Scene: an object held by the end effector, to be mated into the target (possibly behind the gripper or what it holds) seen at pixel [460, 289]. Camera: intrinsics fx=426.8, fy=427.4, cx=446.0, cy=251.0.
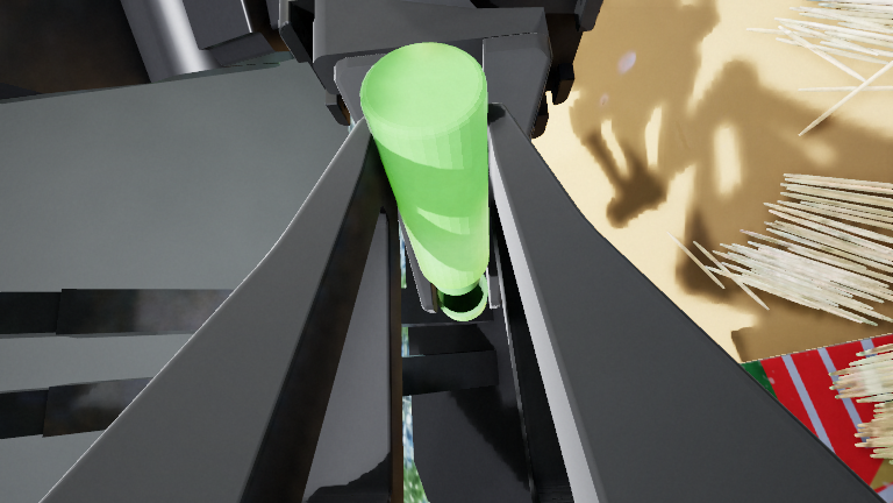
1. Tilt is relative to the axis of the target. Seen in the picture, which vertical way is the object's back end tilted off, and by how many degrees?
Up, 14°

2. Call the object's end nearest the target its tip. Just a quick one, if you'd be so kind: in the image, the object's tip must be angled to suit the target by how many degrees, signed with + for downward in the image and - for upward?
-14°

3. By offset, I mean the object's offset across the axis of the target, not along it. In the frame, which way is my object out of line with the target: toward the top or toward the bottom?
top
